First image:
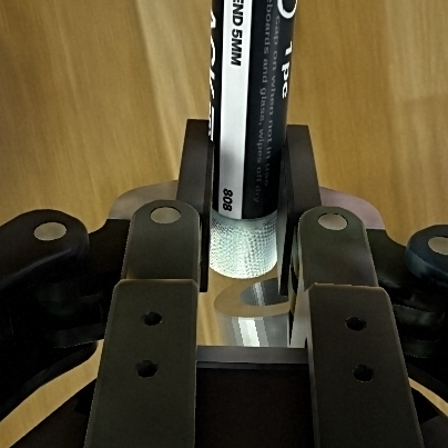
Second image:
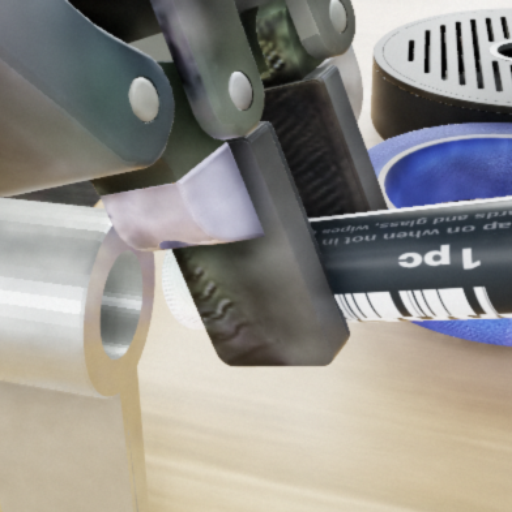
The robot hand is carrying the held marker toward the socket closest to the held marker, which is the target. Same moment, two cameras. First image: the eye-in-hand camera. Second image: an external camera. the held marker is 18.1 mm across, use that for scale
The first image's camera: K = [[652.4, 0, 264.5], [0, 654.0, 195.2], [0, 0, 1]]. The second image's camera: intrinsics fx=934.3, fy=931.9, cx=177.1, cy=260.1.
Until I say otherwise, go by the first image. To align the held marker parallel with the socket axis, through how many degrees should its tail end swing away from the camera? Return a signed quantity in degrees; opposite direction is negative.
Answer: 22
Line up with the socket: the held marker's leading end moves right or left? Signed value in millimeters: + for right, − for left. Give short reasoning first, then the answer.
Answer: Leading end at (241, 256), socket at (276, 289)
Gap along the axis ≈ 11.6 mm
Pushed straight in, it lands at (250, 298)
Its miss has a component of 27.4 px left
Scale that way ≈ 3.88 px/mm
Offset = 27.4 / 3.88 = 7.1 mm
So: 7.1
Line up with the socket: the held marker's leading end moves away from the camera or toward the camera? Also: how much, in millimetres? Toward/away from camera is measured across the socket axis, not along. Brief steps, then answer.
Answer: The first image: leading end at (241, 256), socket at (276, 289)
The second image: leading end at (194, 279), socket at (122, 305)
Let g be the gap along the axis, d the offset away from the first image's camera, and s the offset to the right in the first image
s ≈ -7.0 mm
In the first image it looks 10.0 mm out along the axis: 0.94 g + 0.34 d + 0.01 s = 10.0
In the second image it looks -6.4 mm across the axis (down is positive): 0.76 d + 0.64 s = -6.4
Solving: g = 11.6 mm, d = -2.5 mm
So: Away, 2.5 mm
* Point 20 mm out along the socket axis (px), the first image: (261, 216)
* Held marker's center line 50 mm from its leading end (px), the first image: (250, 67)
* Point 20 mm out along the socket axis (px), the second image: (228, 319)
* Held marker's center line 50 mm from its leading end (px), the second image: (455, 260)
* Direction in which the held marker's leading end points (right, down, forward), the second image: [-0.75, 0.07, 0.65]
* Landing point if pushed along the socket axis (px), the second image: (134, 271)
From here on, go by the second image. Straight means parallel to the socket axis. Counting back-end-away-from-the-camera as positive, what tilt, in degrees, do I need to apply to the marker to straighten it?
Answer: 24 degrees
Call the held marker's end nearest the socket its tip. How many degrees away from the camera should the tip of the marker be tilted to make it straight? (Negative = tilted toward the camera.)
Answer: -24°
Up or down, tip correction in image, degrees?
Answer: Up 8°
